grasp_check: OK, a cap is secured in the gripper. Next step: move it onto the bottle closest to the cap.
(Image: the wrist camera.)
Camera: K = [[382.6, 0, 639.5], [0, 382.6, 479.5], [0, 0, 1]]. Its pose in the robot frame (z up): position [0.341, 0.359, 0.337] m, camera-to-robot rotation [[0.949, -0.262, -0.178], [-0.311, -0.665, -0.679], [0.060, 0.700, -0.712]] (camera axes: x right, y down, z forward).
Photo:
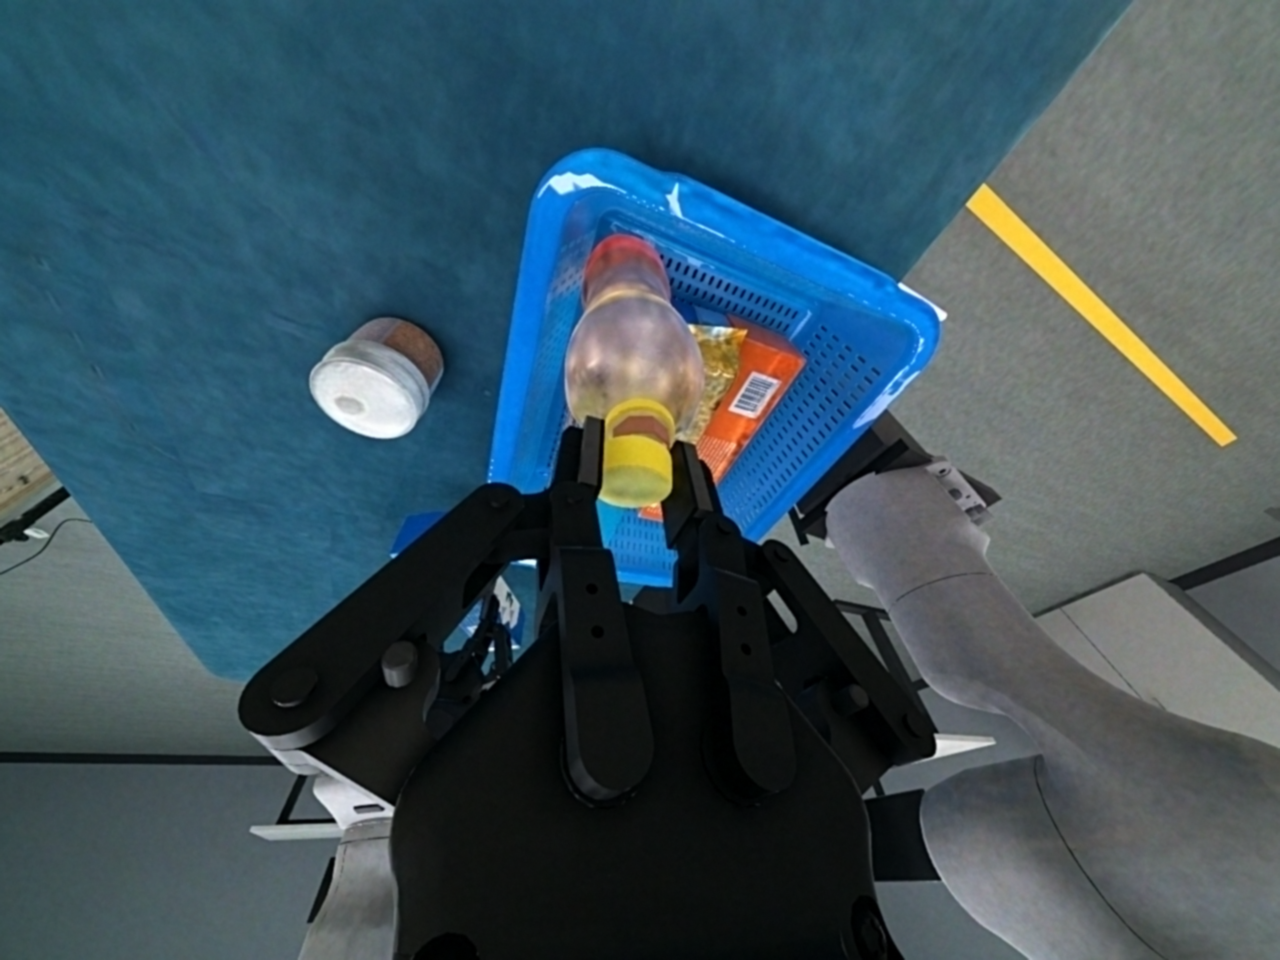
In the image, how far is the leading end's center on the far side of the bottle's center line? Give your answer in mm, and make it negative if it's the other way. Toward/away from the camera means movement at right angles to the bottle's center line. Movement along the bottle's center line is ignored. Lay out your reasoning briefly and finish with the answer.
Leading end at (632, 458), bottle at (641, 453)
Gap along the axis ≈ 6.7 mm
Pushed straight on, it lands at (631, 447)
Its miss has a component of 7.3 px toward the camera
Scale that way ≈ 1.95 px/mm
Offset = 7.3 / 1.95 = 3.7 mm
Final answer: -3.7
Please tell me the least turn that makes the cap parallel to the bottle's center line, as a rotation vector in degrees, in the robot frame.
[-11, 9, 0]
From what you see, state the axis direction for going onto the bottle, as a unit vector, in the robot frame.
[0.00, 0.00, -1.00]
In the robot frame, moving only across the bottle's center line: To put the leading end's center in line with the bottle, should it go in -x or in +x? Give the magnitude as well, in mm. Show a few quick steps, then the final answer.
Move right ≈ 3.6 mm, along [0.97, -0.26, 0.00]
Move away from the camera ≈ 3.7 mm, along [-0.26, -0.97, 0.00]
x: 3.6 × 0.97 + 3.7 × -0.26 = 2.5 mm
Final answer: 2.5 mm +x
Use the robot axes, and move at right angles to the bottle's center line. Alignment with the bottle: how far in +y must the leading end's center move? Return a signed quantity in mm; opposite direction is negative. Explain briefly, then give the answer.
Move right ≈ 3.6 mm, along [0.97, -0.26, 0.00]
Move away from the camera ≈ 3.7 mm, along [-0.26, -0.97, 0.00]
y: 3.6 × -0.26 + 3.7 × -0.97 = -4.5 mm
Final answer: -4.5
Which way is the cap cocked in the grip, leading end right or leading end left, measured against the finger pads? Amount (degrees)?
1 degree left
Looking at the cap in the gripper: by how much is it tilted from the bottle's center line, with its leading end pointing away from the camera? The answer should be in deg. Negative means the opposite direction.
-13
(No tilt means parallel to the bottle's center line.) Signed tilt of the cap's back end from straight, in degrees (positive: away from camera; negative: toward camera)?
+13°
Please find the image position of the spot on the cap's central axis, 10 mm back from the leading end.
(631, 480)
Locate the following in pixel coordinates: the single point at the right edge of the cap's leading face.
(671, 458)
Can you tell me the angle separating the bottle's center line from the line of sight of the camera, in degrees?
41
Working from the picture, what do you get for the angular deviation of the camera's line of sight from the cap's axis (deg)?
54
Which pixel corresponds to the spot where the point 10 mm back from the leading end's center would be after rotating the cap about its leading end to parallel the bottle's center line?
(633, 476)
